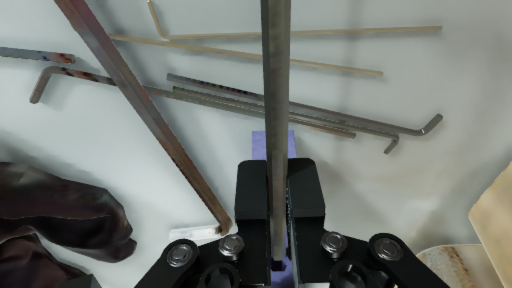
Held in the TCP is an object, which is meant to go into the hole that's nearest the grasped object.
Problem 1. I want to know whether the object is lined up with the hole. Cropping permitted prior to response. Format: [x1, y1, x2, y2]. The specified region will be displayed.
[230, 188, 330, 288]
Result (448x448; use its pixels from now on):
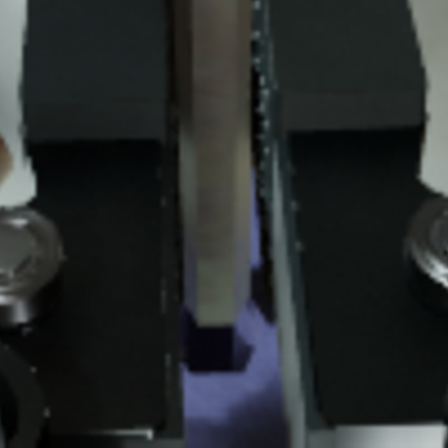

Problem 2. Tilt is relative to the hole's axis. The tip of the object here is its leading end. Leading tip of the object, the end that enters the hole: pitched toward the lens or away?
Toward the lens

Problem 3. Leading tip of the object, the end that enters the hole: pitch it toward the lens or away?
Away

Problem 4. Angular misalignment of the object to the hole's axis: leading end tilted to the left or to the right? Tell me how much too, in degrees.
right, 2 deg

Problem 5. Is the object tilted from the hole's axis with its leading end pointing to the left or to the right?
right

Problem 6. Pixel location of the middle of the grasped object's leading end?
(214, 300)

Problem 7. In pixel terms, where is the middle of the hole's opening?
(214, 325)

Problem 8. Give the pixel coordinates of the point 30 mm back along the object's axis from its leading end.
(211, 34)

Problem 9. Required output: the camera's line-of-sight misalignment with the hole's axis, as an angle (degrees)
23 deg

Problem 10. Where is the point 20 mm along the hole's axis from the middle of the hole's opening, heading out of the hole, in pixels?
(220, 199)

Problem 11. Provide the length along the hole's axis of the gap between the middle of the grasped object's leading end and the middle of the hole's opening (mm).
4.3 mm

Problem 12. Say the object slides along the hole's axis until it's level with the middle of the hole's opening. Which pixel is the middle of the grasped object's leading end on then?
(213, 324)

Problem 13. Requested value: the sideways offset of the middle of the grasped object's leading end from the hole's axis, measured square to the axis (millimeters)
0.1 mm
